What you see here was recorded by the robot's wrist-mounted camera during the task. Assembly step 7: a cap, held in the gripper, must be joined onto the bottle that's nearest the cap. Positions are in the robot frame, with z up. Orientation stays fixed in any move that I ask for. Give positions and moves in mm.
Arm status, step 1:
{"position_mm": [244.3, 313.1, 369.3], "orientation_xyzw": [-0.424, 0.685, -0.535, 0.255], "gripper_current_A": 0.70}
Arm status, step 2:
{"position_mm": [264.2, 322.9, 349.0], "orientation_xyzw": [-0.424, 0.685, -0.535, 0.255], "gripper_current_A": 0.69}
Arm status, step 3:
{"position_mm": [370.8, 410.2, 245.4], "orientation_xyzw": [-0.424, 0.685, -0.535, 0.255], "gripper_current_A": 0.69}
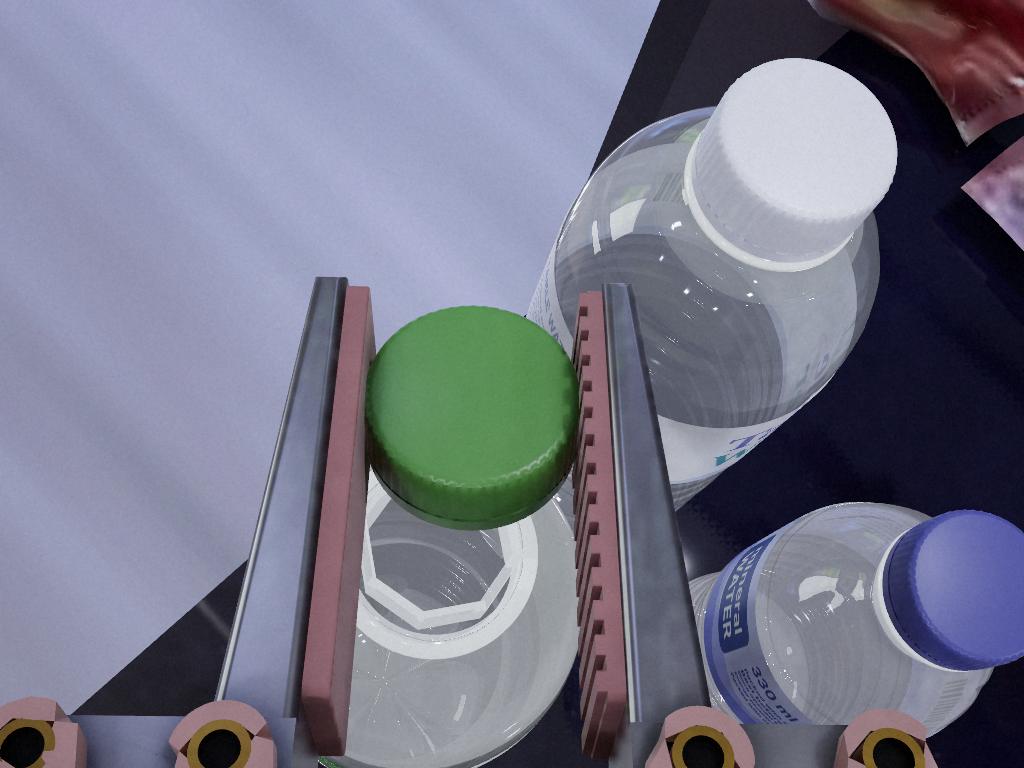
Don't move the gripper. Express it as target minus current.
[0.0, 0.0, 0.0]
